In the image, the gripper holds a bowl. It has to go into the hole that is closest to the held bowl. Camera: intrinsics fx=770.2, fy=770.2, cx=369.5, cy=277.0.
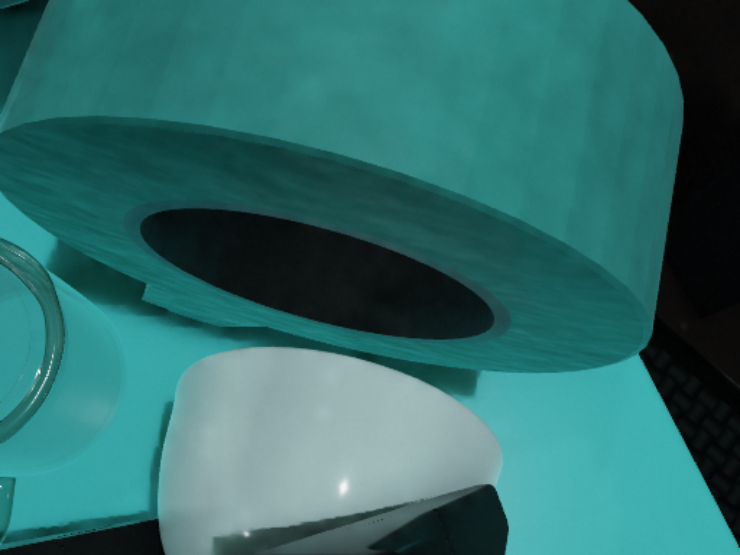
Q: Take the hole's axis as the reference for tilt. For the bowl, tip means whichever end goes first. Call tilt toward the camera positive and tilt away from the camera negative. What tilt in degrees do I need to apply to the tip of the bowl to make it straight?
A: +19.1°

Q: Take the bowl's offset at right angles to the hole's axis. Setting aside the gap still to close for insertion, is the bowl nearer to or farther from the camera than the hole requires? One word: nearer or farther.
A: farther

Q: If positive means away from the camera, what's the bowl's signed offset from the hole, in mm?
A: +20 mm

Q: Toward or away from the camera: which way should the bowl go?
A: Toward the camera

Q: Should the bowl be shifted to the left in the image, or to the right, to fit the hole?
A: It should be shifted to the left.

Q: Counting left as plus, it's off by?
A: -14 mm
